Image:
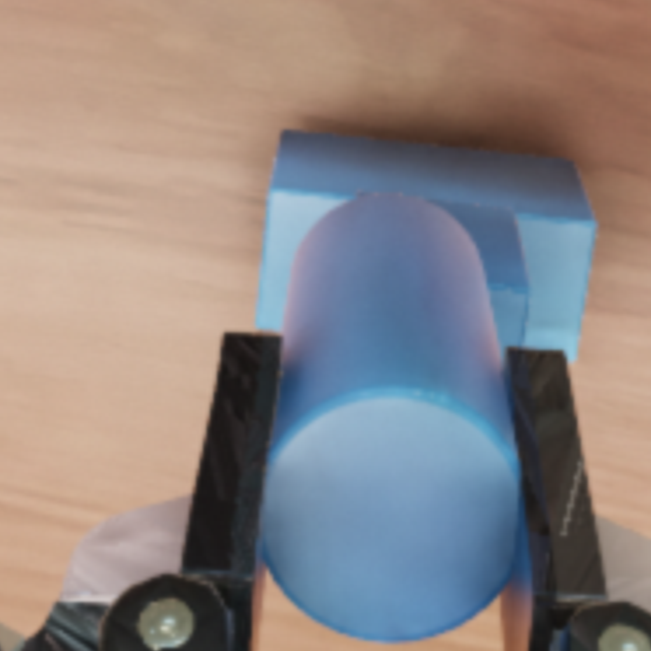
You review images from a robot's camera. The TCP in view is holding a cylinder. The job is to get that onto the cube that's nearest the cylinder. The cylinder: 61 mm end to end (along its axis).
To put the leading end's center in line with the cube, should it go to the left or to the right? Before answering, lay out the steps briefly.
Leading end at [387, 284], cube at [430, 364]
Gap along the axis ≈ 5.4 mm
Pushed straight on, it lands at [387, 267]
Its miss has a component of 40.2 px to the left
Scale that way ≈ 6.3 px/mm
Offset = 40.2 / 6.3 = 6.4 mm
=> Right
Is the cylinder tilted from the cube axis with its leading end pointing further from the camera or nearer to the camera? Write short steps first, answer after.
If it were straight, the cylinder would be seen about 29° from end-on
It's seen about 23° from end-on
Its rear end leans 29 - 23 = 6° nearer to the camera, so its leading end points further from the camera
=> Further
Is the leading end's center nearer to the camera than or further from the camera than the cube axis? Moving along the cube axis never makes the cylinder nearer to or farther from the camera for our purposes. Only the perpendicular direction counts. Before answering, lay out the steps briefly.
Leading end at [387, 284], cube at [430, 364]
Gap along the axis ≈ 5.4 mm
Pushed straight on, it lands at [387, 267]
Its miss has a component of 98.0 px nearer to the camera
Scale that way ≈ 5.75 px/mm
Offset = 98.0 / 5.75 = 17.0 mm
=> Nearer
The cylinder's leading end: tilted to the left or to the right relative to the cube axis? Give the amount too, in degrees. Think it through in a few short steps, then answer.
Leading end at [387, 284]
50 mm back along its center line: [391, 464]
If it were straight, that would be at [387, 500]
The difference has a component of 5.0 px to the right
At about 8.63 px/mm, that's 5.0 / 8.63 = 0.6 mm
Its rear end leans asin(0.6 / 50) = 1° that way, so its leading end points to the left
=> 1 degree left
